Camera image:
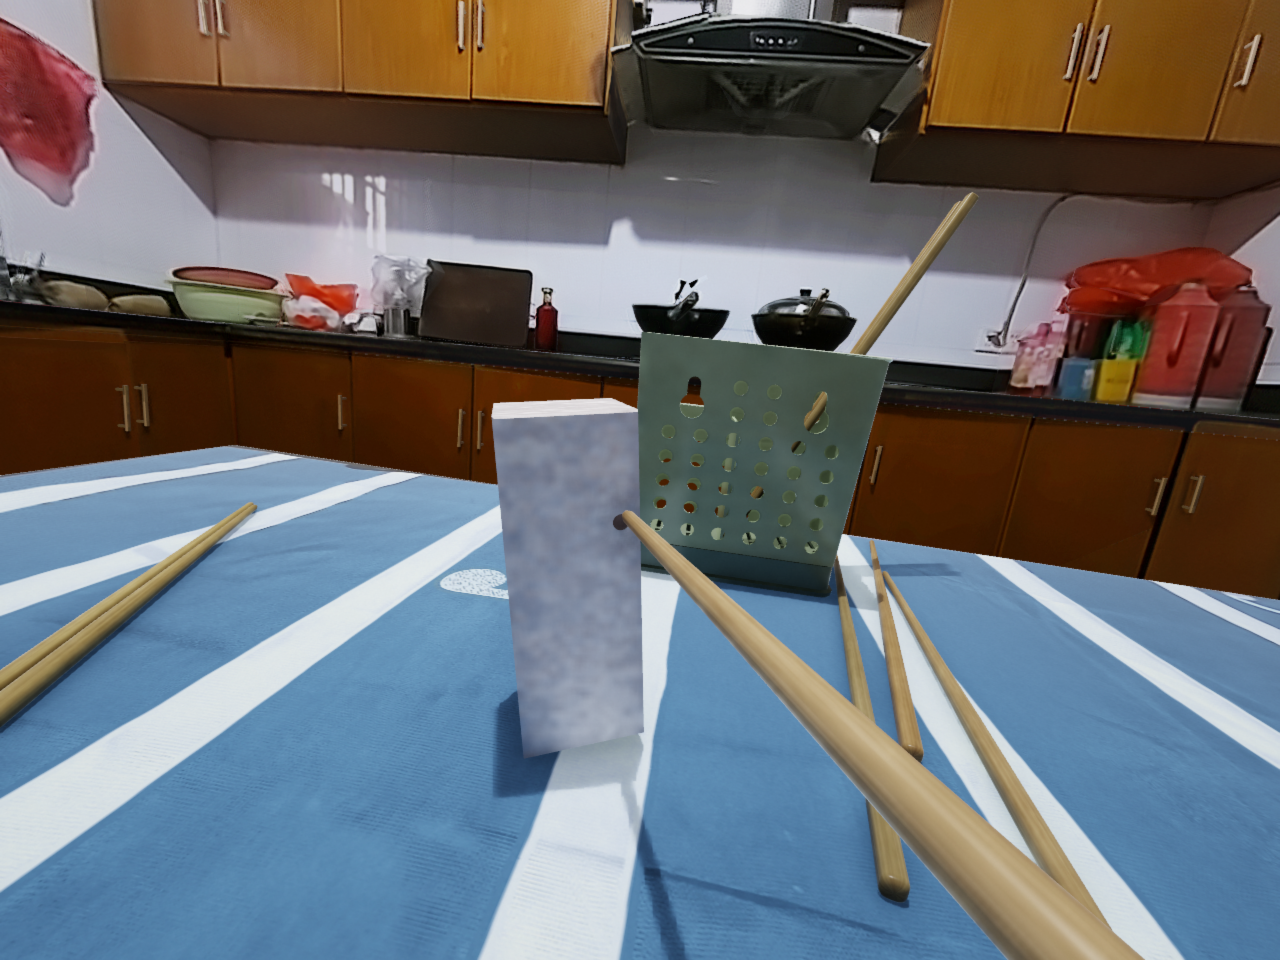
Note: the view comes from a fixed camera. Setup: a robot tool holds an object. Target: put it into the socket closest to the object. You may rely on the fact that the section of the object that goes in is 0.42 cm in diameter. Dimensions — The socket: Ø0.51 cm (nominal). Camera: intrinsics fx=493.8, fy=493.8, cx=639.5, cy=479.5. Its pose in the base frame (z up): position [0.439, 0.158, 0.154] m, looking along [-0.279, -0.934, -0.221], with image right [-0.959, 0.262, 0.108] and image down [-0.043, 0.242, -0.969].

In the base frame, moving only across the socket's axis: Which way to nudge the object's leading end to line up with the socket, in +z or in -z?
-z
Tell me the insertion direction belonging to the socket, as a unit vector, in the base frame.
[0.00, -1.00, 0.00]
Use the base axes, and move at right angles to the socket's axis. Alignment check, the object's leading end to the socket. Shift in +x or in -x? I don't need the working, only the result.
+x
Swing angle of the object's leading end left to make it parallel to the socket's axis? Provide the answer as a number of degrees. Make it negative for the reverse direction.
-1
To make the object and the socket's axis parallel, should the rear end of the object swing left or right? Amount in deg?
Left, 1°
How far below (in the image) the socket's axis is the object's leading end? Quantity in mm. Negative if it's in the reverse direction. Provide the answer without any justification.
-3.1
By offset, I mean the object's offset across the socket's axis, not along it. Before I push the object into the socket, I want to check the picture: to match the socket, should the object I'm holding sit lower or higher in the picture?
lower
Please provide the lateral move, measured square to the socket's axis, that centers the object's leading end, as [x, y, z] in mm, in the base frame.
[0.6, 0.0, -3.2]
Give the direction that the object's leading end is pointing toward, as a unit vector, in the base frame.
[0.00, -1.00, -0.07]
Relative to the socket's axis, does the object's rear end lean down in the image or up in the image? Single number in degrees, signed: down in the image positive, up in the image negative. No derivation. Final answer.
-4
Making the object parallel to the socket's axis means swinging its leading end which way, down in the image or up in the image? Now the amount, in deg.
Up, 4°
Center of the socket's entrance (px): (621, 522)
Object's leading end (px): (626, 514)
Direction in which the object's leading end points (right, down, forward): [-0.27, -0.18, 0.95]
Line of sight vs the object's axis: 20°
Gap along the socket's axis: 2.8 mm
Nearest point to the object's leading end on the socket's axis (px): (623, 525)
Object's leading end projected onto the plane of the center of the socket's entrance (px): (624, 512)
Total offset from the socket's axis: 3.2 mm
